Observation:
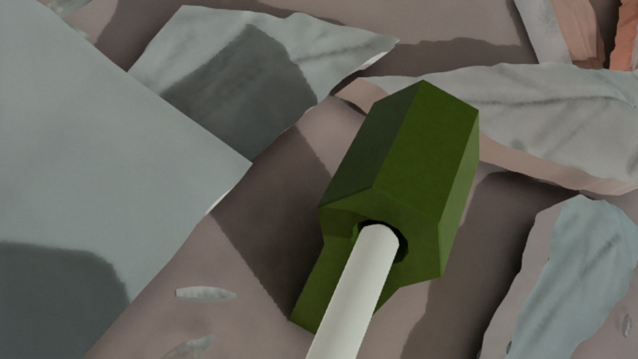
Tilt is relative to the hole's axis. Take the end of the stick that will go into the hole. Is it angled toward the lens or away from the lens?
Toward the lens
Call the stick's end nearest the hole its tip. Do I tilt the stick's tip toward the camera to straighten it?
No.
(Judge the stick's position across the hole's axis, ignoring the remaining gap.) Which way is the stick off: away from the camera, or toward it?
toward
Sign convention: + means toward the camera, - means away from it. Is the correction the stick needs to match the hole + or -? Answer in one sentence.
The correction is -.
